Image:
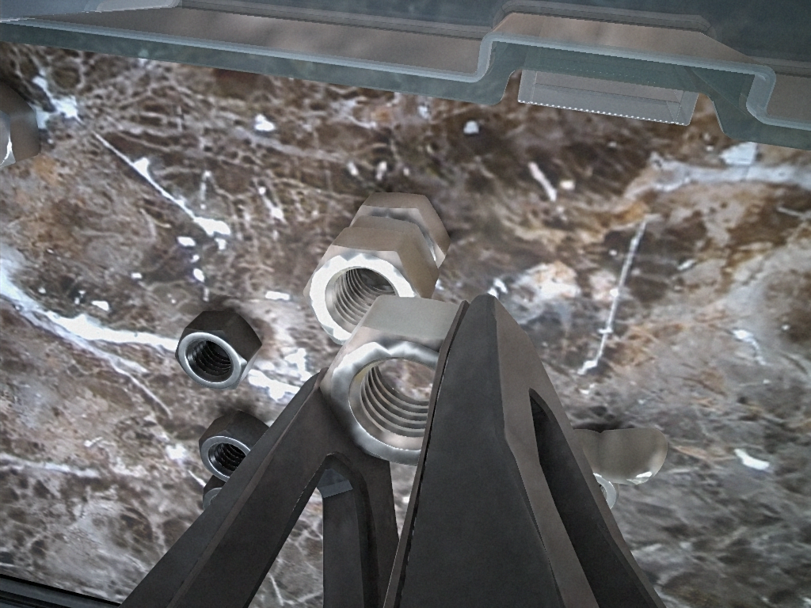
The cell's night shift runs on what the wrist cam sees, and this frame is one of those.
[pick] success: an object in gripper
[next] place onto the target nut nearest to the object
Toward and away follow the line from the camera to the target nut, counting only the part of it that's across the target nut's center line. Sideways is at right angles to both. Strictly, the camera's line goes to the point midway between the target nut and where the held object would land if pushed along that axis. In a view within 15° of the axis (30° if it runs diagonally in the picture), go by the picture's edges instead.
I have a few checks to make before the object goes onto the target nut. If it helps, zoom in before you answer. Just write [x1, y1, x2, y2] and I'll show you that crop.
[260, 130, 700, 570]
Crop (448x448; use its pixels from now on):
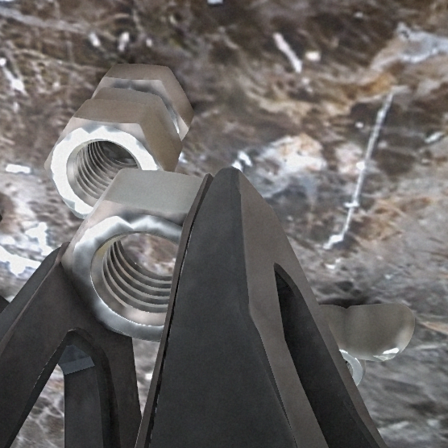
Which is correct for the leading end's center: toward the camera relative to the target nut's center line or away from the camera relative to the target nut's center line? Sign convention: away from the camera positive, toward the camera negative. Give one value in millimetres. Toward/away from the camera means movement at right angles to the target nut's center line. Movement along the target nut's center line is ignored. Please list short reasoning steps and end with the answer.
Leading end at (163, 234), target nut at (104, 175)
Gap along the axis ≈ 24.0 mm
Pushed straight on, it lands at (186, 167)
Its miss has a component of 43.1 px toward the camera
Scale that way ≈ 4.32 px/mm
Offset = 43.1 / 4.32 = 10.0 mm
Answer: -10.0
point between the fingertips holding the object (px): (155, 243)
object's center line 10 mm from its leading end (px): (149, 270)
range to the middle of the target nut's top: 12.6 cm
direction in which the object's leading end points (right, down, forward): [0.22, -0.46, 0.86]
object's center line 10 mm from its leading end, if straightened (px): (150, 271)
